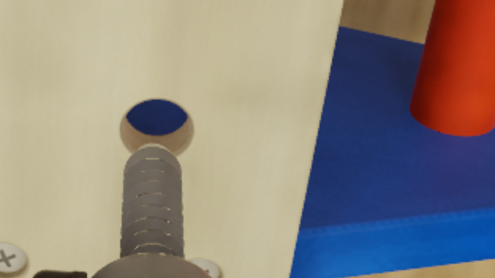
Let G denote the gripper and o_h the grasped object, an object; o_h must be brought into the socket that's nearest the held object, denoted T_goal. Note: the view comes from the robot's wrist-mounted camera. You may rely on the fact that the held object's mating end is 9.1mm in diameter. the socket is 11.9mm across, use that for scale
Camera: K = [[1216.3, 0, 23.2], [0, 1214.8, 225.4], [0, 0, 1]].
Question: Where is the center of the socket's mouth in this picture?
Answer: [156, 130]
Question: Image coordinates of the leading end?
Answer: [152, 158]
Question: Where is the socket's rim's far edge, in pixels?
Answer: [156, 160]
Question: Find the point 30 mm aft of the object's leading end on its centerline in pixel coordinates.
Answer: [152, 263]
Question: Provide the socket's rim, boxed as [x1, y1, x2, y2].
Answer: [122, 100, 191, 159]
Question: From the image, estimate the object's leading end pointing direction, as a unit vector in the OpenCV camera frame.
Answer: [0.09, -0.54, 0.84]
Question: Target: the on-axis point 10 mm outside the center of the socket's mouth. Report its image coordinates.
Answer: [156, 160]
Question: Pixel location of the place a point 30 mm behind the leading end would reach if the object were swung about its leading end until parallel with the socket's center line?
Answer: [150, 271]
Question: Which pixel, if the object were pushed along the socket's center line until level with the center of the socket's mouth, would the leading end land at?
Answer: [153, 95]
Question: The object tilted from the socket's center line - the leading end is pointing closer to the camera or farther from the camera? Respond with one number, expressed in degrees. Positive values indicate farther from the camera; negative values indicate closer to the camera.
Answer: +2.8
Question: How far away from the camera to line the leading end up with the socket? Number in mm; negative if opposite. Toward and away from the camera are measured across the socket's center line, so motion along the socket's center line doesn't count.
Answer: +7
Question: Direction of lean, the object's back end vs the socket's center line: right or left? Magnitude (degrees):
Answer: Right, 0.3 deg
